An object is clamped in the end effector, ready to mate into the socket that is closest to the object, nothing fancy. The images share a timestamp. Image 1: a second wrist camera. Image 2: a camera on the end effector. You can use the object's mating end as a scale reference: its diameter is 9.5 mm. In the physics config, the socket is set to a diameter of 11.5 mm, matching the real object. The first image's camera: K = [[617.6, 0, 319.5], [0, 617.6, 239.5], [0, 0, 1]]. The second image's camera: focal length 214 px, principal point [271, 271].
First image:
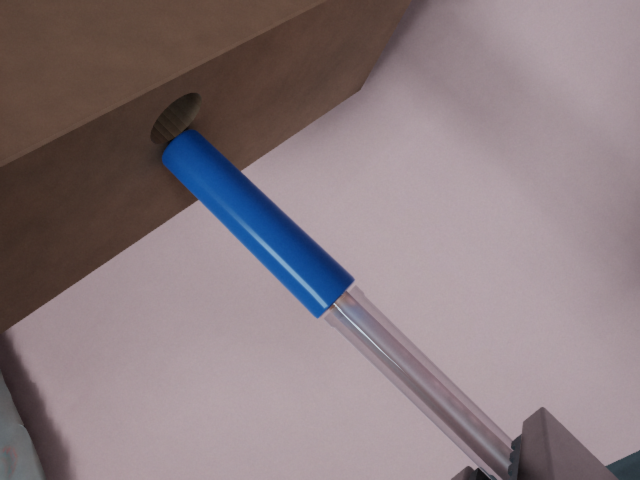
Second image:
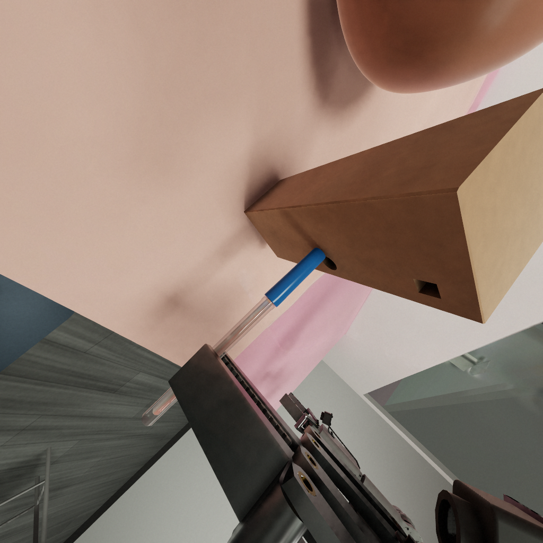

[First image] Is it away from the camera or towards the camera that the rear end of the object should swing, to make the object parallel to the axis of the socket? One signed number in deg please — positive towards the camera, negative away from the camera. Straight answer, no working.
+1
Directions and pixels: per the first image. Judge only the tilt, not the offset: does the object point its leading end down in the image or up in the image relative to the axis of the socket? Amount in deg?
1° down
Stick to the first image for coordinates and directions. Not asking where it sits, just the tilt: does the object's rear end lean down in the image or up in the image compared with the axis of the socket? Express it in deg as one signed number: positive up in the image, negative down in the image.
+1
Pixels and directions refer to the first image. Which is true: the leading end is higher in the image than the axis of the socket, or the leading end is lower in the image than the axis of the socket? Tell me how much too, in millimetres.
3 mm lower
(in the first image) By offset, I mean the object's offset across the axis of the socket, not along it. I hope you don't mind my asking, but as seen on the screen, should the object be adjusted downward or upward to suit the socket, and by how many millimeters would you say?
Upward, 3 mm
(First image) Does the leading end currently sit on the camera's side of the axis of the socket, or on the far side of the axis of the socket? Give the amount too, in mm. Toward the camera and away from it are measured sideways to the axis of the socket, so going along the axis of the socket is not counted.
8 mm to the far side
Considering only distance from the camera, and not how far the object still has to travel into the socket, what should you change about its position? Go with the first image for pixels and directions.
Move it closer to the camera
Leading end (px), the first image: [177, 144]
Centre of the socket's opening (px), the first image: [176, 118]
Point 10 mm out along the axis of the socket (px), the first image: [216, 158]
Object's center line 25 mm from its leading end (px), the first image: [273, 238]
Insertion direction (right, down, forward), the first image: [-0.71, -0.70, 0.12]
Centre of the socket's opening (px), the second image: [328, 263]
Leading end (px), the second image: [320, 252]
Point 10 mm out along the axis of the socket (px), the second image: [317, 274]
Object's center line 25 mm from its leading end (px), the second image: [290, 281]
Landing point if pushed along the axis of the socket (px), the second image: [320, 252]
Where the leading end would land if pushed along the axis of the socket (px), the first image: [176, 144]
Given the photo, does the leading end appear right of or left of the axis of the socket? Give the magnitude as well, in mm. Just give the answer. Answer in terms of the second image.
8 mm left
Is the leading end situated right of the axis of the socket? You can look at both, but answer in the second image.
No
